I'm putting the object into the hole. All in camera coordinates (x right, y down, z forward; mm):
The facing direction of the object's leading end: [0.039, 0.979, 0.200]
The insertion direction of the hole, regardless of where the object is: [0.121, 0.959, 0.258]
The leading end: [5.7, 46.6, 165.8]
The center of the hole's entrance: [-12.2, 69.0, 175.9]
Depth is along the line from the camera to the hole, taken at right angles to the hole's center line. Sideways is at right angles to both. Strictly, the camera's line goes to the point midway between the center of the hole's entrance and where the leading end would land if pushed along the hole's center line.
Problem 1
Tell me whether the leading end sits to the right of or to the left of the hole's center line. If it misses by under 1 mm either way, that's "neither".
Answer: Right

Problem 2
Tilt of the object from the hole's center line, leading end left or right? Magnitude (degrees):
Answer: 5.0° left

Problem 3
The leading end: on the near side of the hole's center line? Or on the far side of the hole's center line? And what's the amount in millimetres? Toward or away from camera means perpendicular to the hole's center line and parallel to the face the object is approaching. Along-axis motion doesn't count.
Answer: 6.1 mm to the near side

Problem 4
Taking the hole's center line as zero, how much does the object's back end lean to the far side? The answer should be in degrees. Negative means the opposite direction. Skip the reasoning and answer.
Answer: 3.1
